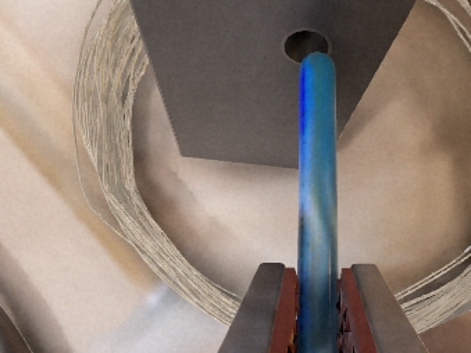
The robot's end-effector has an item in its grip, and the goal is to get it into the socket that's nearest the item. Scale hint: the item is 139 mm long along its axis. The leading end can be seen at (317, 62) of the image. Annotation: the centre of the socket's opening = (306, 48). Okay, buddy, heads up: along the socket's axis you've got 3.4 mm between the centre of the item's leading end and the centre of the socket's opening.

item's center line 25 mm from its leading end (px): (317, 149)
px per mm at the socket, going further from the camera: 3.1
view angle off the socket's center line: 50.9 degrees
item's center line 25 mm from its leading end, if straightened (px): (316, 157)
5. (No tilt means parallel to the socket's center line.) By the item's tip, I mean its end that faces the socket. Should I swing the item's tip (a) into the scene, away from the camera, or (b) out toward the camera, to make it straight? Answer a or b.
b
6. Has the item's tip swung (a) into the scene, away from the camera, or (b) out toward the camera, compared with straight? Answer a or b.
a
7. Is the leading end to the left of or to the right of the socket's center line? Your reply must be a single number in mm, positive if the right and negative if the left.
3
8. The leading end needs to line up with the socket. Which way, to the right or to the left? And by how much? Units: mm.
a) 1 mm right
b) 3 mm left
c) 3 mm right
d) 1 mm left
b
